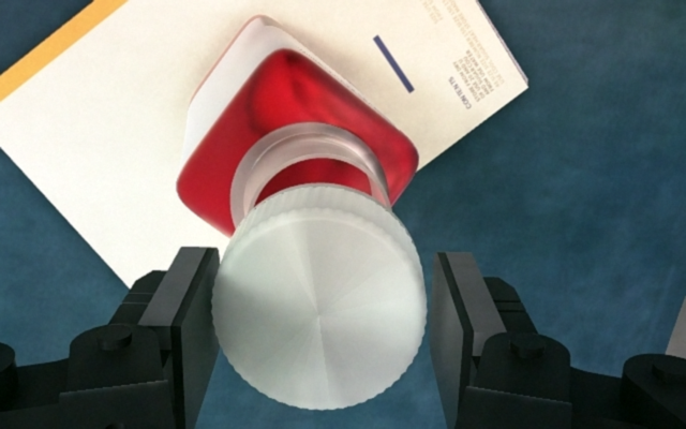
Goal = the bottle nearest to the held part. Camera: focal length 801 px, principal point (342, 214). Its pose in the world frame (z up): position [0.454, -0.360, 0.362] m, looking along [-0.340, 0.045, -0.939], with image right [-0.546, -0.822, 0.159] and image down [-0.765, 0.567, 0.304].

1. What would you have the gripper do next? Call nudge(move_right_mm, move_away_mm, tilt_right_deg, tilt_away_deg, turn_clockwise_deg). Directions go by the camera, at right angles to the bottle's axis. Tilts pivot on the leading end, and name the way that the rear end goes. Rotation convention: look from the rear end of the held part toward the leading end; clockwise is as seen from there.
nudge(3.7, -2.7, 8, 5, 0)

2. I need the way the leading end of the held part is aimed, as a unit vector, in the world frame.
[-0.12, -0.12, -0.99]

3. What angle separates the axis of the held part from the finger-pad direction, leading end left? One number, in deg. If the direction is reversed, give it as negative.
0

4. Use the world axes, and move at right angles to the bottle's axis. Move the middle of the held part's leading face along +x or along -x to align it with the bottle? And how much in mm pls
1.7 mm +x

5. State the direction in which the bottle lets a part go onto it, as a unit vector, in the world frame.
[0.00, 0.00, -1.00]

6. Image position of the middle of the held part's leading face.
(322, 279)

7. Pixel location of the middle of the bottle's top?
(320, 226)

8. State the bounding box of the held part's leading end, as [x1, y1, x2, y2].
[224, 182, 421, 370]

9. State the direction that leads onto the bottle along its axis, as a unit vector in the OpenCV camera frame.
[-0.16, -0.30, 0.94]

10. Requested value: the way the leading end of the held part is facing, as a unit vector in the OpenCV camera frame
[0.01, -0.28, 0.96]

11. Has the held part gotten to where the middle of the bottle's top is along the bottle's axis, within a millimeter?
no

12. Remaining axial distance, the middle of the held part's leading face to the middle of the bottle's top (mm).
22.8 mm

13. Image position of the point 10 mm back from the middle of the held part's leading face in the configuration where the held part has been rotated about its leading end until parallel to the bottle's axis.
(329, 299)

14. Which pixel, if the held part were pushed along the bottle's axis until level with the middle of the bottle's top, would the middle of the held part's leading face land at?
(309, 242)
